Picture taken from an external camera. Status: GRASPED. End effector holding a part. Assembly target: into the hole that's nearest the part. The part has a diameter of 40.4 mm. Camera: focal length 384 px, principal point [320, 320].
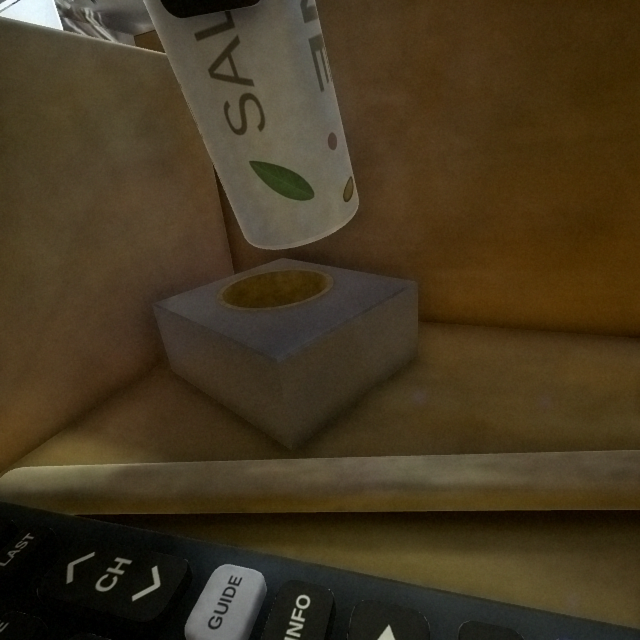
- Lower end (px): [302, 220]
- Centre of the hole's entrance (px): [275, 286]
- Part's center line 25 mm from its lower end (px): [278, 145]
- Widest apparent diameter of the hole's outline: 107 px
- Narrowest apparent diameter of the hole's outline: 35 px
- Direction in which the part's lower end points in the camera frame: [0.27, 0.76, 0.60]
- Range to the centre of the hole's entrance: 15.1 cm
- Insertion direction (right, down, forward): [0.10, 0.90, 0.42]
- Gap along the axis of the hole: 25.2 mm
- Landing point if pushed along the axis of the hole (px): [310, 289]
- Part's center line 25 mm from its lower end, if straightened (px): [292, 140]
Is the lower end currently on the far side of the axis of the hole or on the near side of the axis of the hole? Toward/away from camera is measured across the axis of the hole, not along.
Near side
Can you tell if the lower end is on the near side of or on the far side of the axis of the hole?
Near side
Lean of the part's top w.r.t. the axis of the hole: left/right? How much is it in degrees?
11 deg left
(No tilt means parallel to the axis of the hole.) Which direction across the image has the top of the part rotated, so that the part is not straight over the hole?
Left
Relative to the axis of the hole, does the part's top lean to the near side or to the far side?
Near side
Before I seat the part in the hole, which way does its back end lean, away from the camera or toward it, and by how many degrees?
Toward the camera, by 12 degrees.
